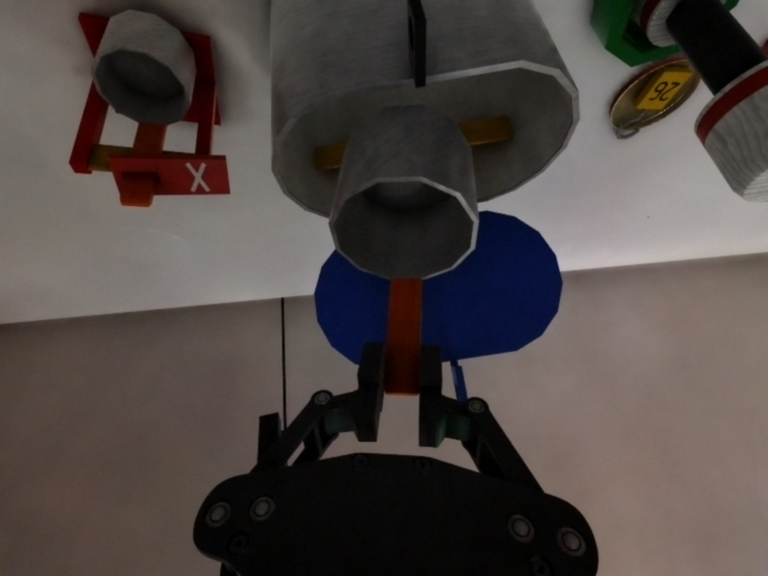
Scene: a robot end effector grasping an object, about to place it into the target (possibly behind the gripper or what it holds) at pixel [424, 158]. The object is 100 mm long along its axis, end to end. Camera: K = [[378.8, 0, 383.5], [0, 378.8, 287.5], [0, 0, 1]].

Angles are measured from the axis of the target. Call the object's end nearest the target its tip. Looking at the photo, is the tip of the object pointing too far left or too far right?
It's pointing too far right.
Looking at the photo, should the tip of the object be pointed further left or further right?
It should be pointed further left.
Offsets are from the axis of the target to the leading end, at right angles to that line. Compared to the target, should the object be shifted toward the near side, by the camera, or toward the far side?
Toward the far side, 10 mm.
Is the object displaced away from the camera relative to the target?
No
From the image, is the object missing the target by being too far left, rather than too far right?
Yes
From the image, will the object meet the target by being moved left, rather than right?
No
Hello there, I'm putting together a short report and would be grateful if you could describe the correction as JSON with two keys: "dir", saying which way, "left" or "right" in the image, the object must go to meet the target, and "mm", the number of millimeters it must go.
{"dir": "right", "mm": 9}
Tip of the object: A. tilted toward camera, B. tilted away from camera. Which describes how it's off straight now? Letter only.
B
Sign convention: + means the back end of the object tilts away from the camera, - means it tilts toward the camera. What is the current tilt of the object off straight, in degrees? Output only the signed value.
-13.1
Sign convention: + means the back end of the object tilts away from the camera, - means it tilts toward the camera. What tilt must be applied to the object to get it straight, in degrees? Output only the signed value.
+13.1
